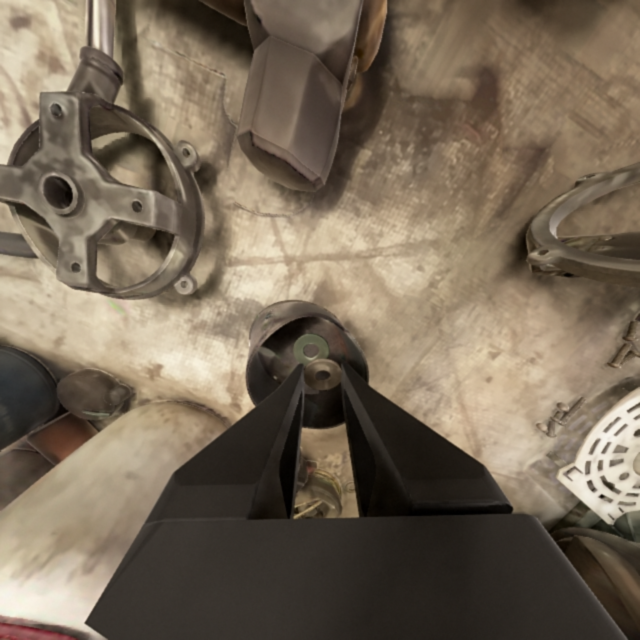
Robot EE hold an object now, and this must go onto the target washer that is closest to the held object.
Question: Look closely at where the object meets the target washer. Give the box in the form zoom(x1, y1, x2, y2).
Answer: zoom(270, 320, 370, 420)
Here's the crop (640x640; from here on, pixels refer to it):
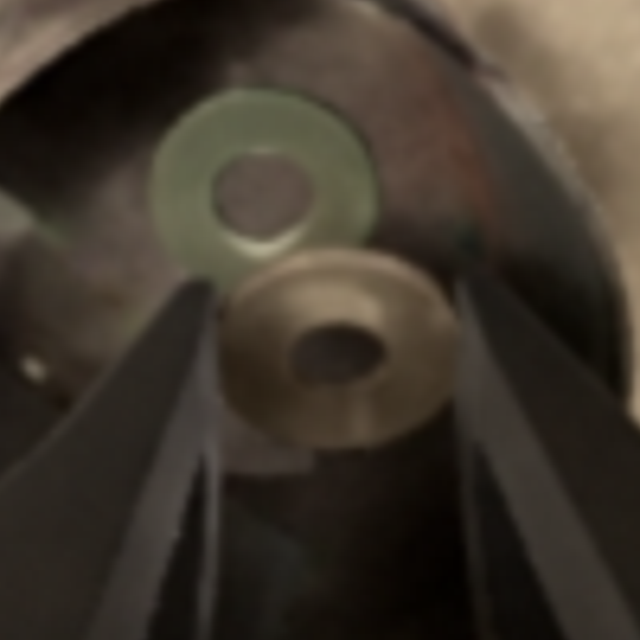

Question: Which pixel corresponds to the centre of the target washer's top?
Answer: [264, 198]

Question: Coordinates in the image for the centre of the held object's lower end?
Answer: [336, 345]

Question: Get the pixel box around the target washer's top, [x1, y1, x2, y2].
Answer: [148, 89, 381, 302]

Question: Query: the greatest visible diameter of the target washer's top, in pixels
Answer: 233 px

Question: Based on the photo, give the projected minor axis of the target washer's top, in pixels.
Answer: 211 px

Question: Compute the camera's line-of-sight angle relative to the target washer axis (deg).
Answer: 26.2°

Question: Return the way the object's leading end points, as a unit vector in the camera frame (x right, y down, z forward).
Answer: [-0.02, -0.49, 0.87]

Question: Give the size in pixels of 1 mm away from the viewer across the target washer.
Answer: 8.0

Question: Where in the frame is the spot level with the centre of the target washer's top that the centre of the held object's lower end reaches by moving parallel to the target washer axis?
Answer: [332, 214]

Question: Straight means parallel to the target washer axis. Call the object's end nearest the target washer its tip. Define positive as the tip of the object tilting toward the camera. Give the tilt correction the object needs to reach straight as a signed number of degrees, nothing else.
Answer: -12.2

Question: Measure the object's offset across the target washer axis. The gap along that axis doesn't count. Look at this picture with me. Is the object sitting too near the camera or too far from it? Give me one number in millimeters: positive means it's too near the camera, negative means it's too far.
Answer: -1.8 mm

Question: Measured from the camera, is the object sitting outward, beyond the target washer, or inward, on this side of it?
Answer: Outward

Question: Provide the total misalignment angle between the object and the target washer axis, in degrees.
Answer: 12.3°
